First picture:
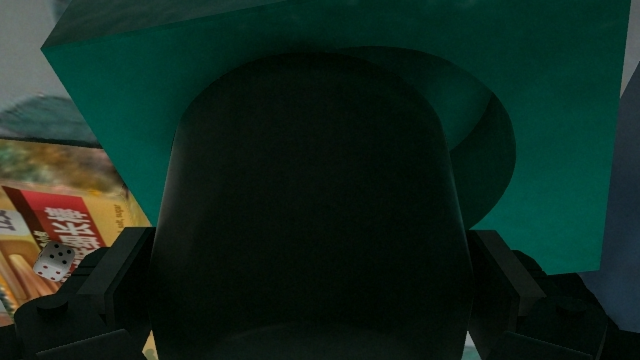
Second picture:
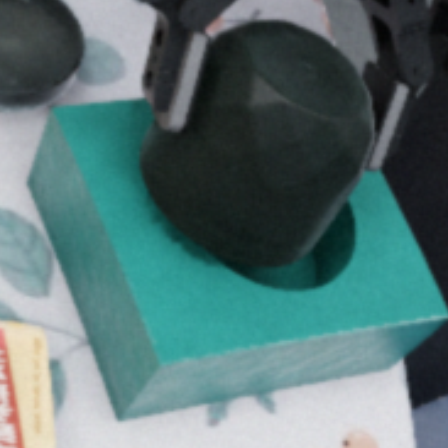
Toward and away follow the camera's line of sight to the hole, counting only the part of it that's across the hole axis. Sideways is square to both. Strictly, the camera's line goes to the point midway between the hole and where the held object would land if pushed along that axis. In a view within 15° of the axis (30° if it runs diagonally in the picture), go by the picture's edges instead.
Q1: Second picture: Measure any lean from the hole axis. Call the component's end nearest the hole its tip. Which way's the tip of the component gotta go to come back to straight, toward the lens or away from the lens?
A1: Away

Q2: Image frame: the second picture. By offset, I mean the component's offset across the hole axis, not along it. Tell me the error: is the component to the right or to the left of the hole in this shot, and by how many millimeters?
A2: To the left, 13.9 millimeters

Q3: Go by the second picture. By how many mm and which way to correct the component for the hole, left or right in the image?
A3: 13.9 mm right
